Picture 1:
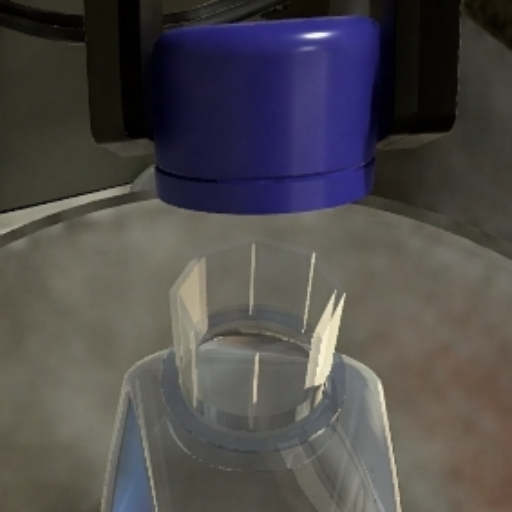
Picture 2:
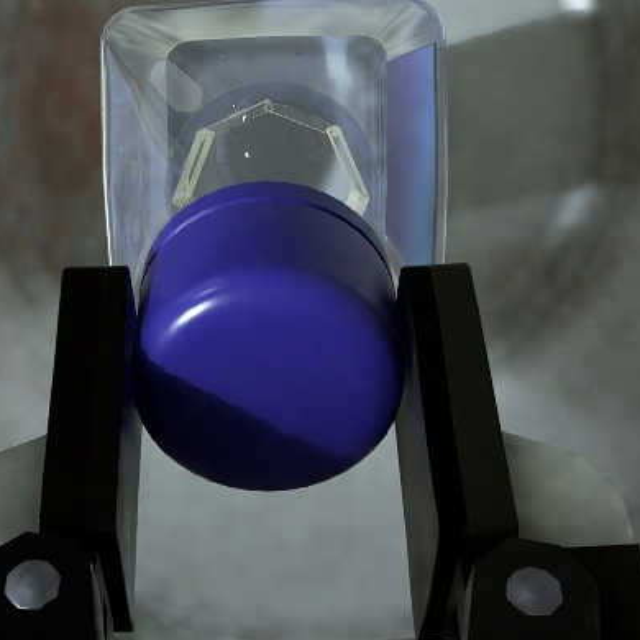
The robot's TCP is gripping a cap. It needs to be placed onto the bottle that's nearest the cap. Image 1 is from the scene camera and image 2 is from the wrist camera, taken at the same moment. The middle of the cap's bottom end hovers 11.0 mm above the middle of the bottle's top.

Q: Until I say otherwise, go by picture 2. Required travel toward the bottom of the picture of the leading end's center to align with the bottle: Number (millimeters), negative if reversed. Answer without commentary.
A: -10.9
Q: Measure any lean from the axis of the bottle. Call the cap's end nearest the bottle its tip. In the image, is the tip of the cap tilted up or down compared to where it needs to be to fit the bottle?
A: up
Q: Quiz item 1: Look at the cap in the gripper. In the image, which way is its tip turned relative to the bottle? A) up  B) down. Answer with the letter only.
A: A
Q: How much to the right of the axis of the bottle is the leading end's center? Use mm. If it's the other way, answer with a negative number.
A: -0.1
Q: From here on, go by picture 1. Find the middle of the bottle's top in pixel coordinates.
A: [255, 291]
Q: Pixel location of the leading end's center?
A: [261, 187]
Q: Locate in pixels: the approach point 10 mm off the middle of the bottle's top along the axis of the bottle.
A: [257, 239]
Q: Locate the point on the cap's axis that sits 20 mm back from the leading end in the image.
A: [264, 38]
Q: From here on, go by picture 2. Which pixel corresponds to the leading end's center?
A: [266, 294]
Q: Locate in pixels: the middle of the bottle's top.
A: [269, 200]
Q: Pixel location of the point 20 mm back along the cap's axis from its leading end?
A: [266, 388]
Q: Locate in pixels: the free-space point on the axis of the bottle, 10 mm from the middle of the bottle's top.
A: [268, 207]
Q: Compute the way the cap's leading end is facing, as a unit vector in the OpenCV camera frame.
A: [0.04, -0.57, 0.82]
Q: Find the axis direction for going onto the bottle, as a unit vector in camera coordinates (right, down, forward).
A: [0.07, -0.21, 0.98]
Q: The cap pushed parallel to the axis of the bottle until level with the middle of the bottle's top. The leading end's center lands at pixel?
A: [267, 281]
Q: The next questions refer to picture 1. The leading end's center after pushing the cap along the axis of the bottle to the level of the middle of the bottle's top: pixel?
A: [258, 244]
